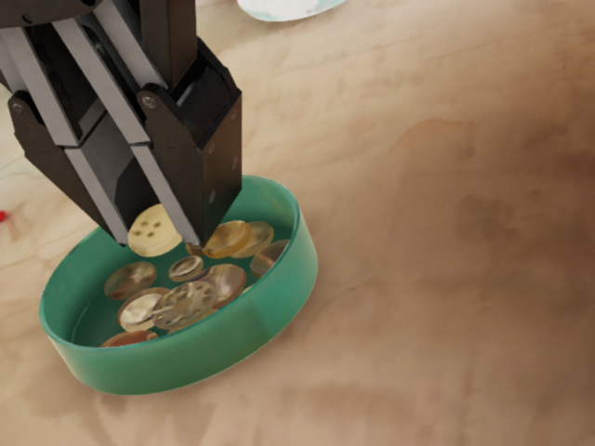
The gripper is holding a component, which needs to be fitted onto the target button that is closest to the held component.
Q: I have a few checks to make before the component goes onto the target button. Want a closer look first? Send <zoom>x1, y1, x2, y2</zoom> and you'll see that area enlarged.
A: <zoom>50, 160, 300, 410</zoom>
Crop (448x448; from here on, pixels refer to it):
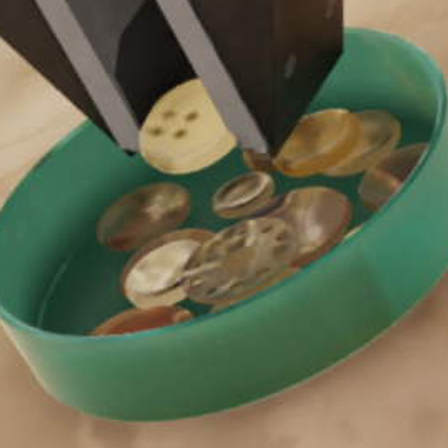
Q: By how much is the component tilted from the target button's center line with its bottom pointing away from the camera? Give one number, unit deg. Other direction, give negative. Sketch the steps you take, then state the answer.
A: If it were straight, the component would be seen about 61° from end-on
It's seen about 52° from end-on
Its upper end leans 61 - 52 = 9° nearer to the camera, so its bottom points further from the camera
Answer: +9
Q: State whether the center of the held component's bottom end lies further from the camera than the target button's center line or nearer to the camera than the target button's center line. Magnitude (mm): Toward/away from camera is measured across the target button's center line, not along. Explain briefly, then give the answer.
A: Bottom at (200, 133), target button at (286, 225)
Gap along the axis ≈ 27.0 mm
Pushed straight on, it lands at (263, 260)
Its miss has a component of 20.8 px nearer to the camera
Scale that way ≈ 3.08 px/mm
Offset = 20.8 / 3.08 = 6.8 mm
Answer: Nearer, 6.8 mm
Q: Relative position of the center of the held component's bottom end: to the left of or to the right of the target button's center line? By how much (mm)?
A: Left, 6.0 mm
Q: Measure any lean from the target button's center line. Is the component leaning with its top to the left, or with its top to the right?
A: Top to the left
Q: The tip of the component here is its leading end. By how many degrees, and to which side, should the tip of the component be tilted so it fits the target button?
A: 8° to the left
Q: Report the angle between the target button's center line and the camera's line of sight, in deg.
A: 59 degrees
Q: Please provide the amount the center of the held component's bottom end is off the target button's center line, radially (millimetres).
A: 9.1 mm
